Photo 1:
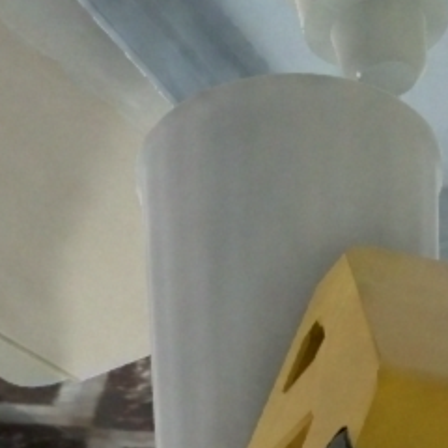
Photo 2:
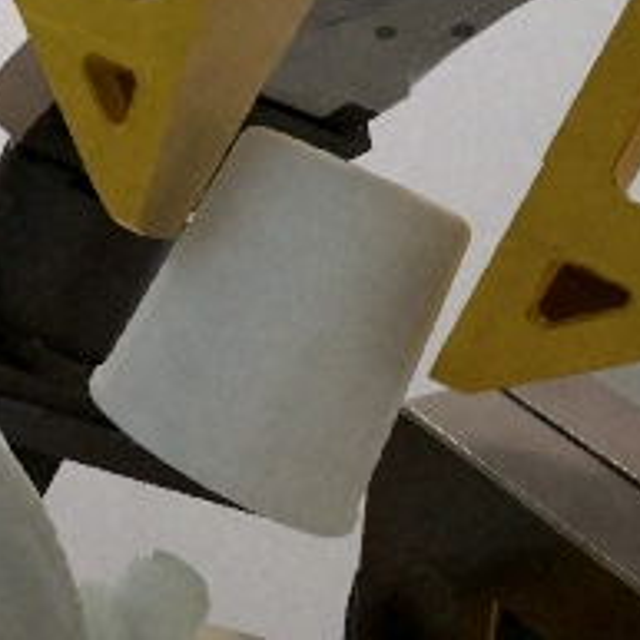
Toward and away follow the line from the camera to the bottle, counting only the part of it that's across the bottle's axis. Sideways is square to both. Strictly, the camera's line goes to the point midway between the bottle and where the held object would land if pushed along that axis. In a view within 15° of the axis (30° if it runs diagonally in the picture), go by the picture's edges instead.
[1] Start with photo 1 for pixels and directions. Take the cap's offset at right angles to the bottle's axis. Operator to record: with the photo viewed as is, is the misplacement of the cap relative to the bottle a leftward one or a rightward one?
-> Leftward
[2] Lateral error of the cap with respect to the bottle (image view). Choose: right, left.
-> Left
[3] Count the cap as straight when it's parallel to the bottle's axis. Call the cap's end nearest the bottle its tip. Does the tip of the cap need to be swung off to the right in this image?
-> No.
